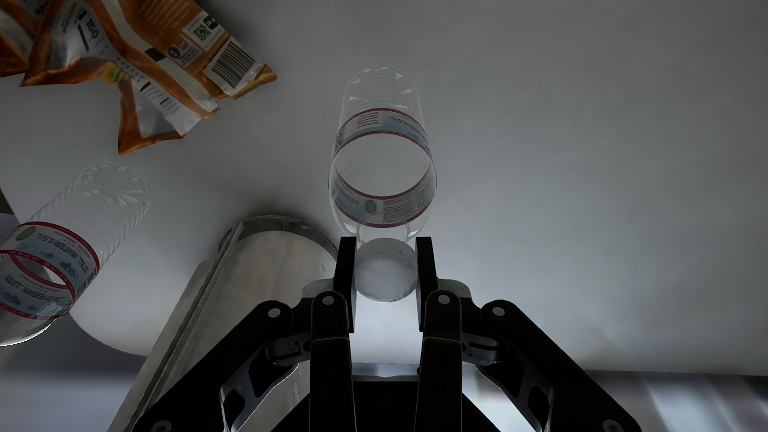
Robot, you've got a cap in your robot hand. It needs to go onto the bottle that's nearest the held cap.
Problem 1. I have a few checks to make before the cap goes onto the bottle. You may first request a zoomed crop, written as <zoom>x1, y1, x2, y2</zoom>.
<zoom>310, 180, 460, 330</zoom>
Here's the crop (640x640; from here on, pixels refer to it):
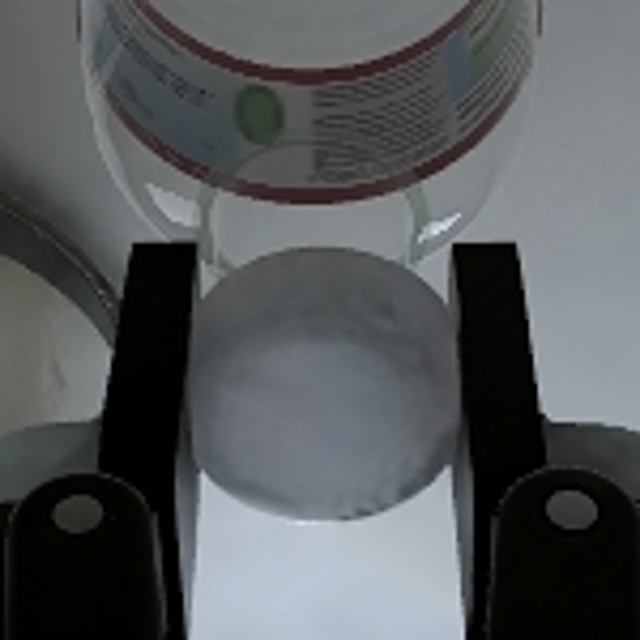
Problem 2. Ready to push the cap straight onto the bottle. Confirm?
Not yet. Shift the cap 1 mm left and 7 mm away from the camera. Then slide it straight on.
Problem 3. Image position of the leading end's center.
(322, 353)
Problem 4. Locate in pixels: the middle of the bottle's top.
(310, 281)
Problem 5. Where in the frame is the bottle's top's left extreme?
(210, 279)
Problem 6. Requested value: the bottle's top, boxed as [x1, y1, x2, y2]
[212, 201, 410, 357]
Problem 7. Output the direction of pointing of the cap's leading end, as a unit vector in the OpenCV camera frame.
[0.01, -0.57, 0.82]
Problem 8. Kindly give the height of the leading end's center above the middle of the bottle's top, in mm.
20
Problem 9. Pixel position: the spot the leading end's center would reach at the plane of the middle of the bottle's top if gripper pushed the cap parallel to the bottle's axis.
(324, 233)
